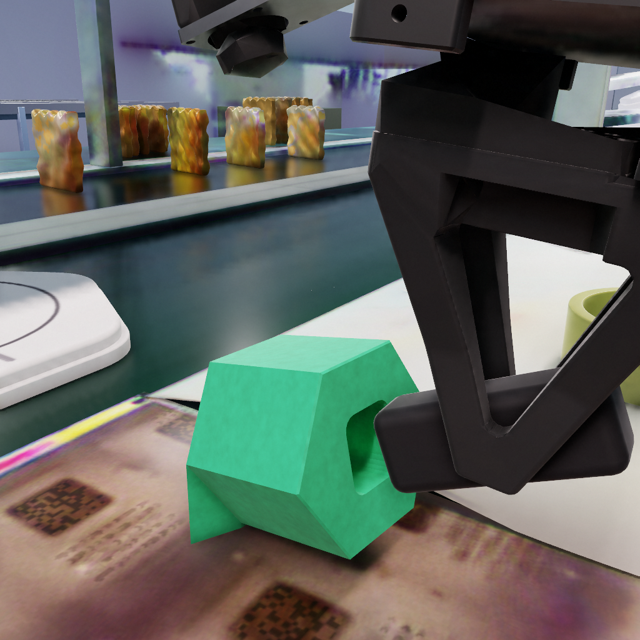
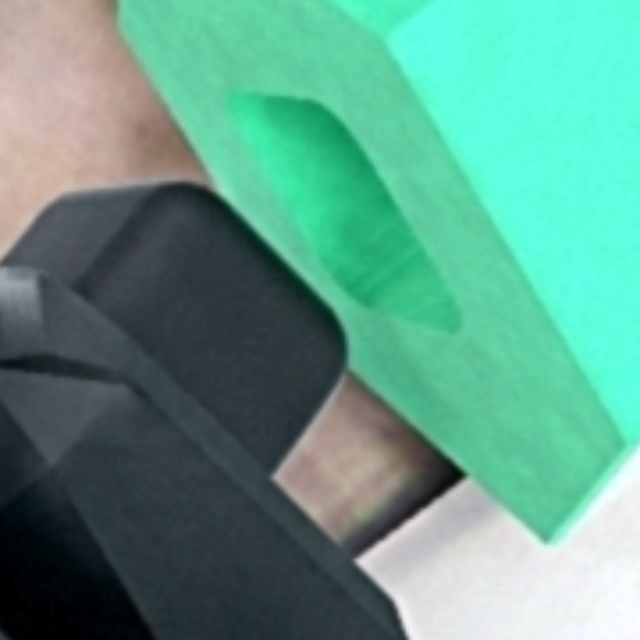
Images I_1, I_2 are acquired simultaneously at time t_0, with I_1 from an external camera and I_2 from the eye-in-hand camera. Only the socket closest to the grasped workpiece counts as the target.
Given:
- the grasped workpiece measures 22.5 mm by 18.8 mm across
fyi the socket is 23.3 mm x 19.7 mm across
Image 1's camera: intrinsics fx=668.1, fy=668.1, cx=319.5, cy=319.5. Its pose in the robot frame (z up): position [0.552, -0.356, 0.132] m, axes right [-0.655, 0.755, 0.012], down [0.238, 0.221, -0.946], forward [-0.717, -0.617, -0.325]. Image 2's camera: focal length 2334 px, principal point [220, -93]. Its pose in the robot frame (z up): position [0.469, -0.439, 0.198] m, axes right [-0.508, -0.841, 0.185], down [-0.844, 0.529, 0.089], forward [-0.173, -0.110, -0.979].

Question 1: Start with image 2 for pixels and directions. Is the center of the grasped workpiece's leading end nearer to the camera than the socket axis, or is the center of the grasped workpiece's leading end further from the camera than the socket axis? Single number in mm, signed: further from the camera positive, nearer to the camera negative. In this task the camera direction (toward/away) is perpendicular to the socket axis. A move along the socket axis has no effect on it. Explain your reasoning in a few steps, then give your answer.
Image 2: leading end at [217, 252], socket at [339, 208]
Image 1: leading end at [392, 444], socket at [372, 446]
Let g be the gap along the axis, d the offset away from image 2's camera, and s the offset downward in image 2
s ≈ -2.6 mm
In image 2 it looks 8.5 mm out along the axis: 0.96 g + 0.28 d = 8.5
In image 1 it looks -1.6 mm across the axis (down is positive): 0.69 d - 0.72 s = -1.6
Solving: g = 10.3 mm, d = -5.0 mm
So: -5.0
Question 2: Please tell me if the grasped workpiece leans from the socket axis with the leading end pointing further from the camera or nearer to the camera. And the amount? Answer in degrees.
Further, 7°
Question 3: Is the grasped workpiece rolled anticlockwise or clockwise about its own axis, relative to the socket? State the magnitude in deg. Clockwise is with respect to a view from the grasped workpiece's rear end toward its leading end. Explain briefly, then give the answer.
Across its leading end, its midline runs from [135, 168] to [298, 334]
Matched to the socket, that would run from [135, 168] to [298, 334]
So it's rolled about 0°
So: 0°
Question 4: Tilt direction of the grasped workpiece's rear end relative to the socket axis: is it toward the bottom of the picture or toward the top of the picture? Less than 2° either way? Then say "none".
Down
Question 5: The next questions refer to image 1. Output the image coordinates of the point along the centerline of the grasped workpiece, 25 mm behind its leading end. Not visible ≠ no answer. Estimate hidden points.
[481, 432]
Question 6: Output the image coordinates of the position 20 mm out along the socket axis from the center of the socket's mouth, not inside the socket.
[433, 458]
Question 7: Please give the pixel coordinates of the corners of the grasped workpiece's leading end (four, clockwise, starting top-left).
[366, 419], [393, 397], [414, 467], [390, 494]
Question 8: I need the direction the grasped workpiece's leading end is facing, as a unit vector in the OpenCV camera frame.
[-0.82, 0.21, 0.53]
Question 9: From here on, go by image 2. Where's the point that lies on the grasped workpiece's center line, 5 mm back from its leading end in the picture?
[175, 308]
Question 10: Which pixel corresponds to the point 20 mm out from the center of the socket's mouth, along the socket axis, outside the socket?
[117, 375]
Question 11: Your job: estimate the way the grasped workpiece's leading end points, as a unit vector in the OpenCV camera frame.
[0.58, -0.69, 0.44]
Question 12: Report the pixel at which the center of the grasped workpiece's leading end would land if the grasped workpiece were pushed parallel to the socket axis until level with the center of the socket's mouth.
[333, 167]
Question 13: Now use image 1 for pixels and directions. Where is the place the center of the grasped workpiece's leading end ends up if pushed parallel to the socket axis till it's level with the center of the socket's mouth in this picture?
[361, 438]
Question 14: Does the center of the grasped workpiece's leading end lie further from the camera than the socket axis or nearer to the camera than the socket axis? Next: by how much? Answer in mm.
Nearer, 5.4 mm
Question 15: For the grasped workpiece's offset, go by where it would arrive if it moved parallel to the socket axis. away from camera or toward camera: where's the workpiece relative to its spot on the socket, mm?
toward camera, 5.4 mm
